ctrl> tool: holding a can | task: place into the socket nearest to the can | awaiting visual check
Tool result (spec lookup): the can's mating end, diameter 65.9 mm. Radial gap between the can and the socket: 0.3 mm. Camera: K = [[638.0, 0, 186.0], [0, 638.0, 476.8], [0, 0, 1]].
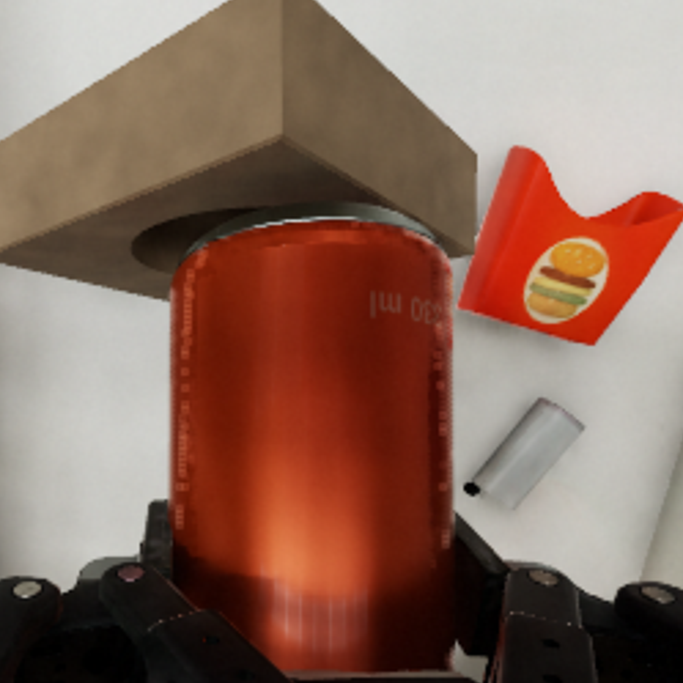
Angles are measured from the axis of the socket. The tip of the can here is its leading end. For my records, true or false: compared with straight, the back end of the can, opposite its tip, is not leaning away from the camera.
True
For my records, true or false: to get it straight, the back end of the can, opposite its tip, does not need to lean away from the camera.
False
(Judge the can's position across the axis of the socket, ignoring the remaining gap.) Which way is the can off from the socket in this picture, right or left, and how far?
Right, 15.2 mm
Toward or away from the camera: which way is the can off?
Toward the camera
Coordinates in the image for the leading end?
(305, 248)
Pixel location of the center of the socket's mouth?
(247, 250)
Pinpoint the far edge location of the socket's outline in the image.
(251, 280)
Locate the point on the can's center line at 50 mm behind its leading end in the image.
(305, 454)
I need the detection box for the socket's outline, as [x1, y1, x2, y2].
[130, 207, 367, 280]
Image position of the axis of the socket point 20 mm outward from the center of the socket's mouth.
(247, 321)
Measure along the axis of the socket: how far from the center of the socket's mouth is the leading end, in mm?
8.0 mm
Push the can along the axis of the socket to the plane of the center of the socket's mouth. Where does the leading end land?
(305, 215)
